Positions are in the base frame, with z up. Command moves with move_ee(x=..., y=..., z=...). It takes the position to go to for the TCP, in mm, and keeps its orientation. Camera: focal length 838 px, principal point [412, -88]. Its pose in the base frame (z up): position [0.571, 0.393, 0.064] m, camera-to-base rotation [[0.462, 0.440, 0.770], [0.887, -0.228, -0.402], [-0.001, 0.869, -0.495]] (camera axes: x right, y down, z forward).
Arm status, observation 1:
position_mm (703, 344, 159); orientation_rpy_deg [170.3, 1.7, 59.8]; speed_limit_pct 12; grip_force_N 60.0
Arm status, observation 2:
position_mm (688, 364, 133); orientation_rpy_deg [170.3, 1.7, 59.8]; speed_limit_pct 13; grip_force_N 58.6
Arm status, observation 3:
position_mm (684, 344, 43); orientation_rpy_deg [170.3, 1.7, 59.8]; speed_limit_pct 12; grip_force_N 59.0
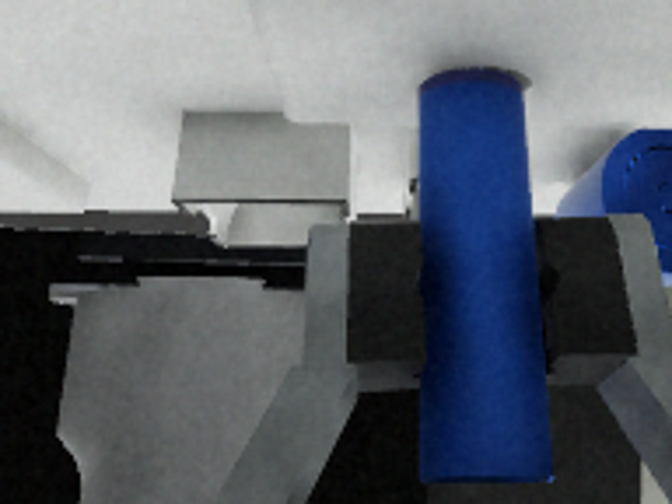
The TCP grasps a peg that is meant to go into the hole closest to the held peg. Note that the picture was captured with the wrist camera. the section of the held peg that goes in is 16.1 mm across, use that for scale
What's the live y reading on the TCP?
344

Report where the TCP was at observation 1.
(703, 344, 159)

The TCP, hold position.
move_ee(x=684, y=344, z=43)
